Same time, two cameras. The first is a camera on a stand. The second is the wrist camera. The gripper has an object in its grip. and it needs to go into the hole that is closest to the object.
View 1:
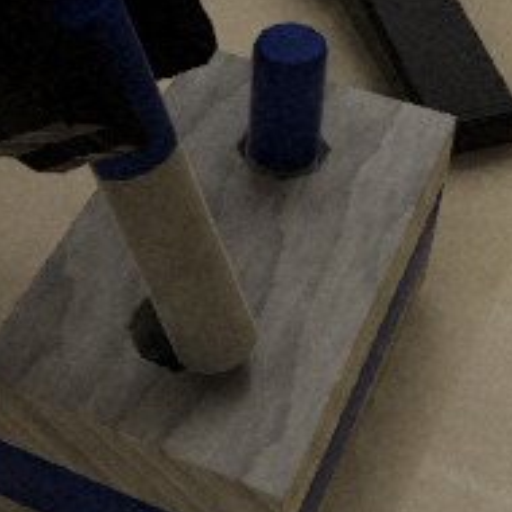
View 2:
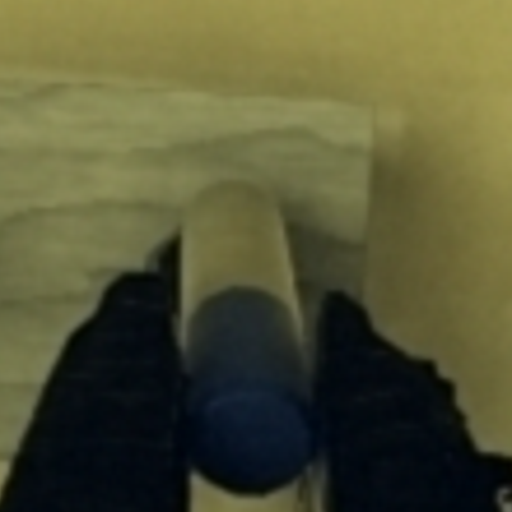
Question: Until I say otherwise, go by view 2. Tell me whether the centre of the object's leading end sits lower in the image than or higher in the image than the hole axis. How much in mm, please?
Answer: 5 mm higher
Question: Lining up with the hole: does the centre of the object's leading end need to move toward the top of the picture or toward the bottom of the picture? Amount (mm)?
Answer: 5 mm down
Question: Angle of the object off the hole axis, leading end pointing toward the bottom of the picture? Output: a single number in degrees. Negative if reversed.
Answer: -20
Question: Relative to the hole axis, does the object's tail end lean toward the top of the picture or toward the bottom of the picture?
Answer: Down
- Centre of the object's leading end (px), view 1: (217, 344)
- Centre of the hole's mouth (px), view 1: (178, 328)
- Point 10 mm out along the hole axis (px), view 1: (178, 267)
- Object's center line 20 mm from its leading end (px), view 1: (156, 204)
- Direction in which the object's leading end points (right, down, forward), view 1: [0.36, 0.78, 0.51]
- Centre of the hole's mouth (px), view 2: (202, 283)
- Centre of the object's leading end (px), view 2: (231, 224)
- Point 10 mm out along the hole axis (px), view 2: (203, 285)
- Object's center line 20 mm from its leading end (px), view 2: (239, 306)
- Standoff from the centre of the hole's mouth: 3 mm
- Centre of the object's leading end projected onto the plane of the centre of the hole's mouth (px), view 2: (231, 225)
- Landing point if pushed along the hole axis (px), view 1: (217, 361)
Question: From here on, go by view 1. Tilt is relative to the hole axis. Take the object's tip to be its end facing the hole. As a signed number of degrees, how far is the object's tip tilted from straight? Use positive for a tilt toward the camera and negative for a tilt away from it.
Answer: +6°
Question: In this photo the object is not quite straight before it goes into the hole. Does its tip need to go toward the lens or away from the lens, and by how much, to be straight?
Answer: Away from the lens, 6°
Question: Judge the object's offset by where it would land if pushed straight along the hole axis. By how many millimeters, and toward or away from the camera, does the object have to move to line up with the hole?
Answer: 4 mm away from the camera.
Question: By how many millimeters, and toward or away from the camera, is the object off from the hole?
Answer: 4 mm toward the camera.
